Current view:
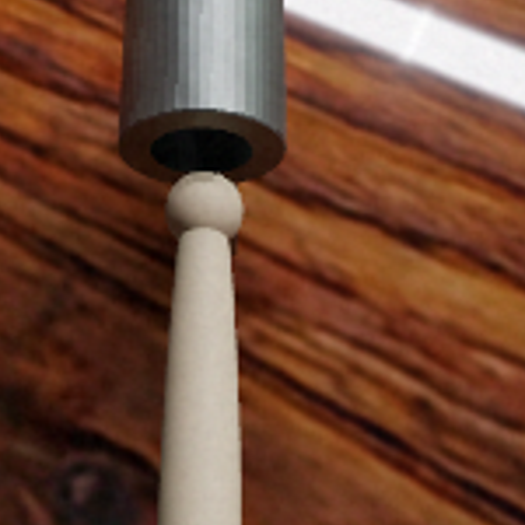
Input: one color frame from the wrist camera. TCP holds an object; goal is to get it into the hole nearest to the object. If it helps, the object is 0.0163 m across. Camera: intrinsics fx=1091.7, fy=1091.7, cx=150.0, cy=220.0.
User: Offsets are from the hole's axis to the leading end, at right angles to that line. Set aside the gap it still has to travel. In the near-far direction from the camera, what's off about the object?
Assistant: It's too far from the camera.
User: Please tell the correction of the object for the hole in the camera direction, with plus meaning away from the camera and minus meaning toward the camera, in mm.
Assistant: -2.5 mm
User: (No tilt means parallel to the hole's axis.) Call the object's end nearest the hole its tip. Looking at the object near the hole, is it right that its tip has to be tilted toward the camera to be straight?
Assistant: Yes
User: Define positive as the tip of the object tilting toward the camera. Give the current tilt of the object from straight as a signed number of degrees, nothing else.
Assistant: -5
